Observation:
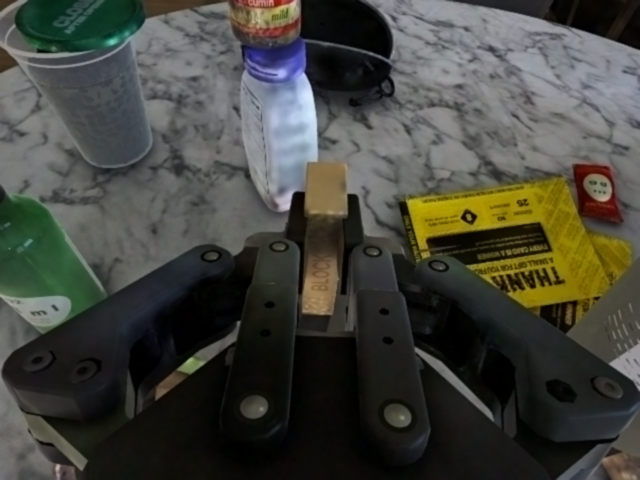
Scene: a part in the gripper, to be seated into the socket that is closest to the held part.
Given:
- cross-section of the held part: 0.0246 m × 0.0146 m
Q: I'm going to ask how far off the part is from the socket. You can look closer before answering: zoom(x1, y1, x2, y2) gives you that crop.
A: zoom(140, 130, 450, 440)
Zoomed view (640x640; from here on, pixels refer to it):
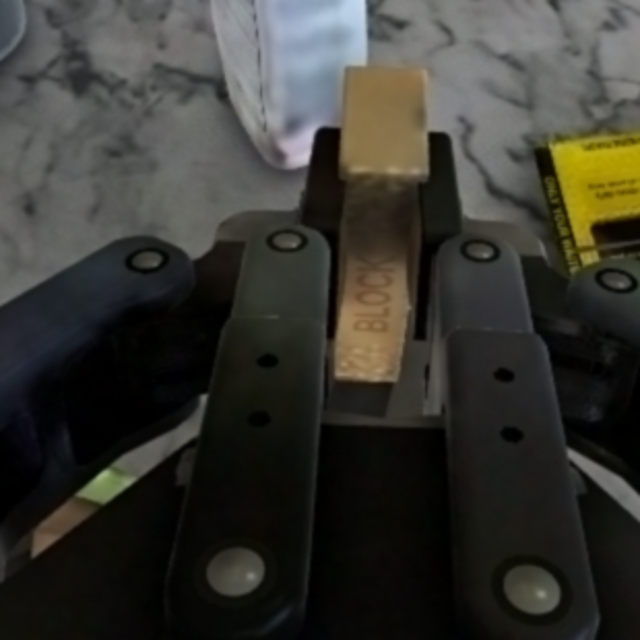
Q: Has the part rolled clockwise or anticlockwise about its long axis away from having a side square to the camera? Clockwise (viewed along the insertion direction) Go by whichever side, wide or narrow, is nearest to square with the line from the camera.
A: Anticlockwise
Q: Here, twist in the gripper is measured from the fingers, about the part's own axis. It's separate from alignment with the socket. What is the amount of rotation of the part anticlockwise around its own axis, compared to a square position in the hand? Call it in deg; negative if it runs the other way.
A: 0.9
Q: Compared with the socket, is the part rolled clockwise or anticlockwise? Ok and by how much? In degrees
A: Anticlockwise, 12.7°
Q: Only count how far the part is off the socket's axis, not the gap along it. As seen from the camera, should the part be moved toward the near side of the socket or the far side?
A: far
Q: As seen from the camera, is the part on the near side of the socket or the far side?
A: near
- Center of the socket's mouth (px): (360, 367)
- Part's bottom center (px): (367, 335)
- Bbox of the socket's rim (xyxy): [311, 315, 406, 424]
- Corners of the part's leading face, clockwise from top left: (338, 289), (398, 292), (397, 383), (333, 381)
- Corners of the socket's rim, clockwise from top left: (339, 315), (406, 331), (382, 424), (311, 406)
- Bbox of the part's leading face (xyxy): [333, 289, 398, 383]
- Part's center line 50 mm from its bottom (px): (377, 207)
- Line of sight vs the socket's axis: 27.3°
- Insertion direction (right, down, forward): [-0.05, 0.59, 0.81]
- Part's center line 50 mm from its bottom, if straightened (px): (378, 206)
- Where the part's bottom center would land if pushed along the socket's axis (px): (360, 413)
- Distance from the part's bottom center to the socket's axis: 14.1 mm
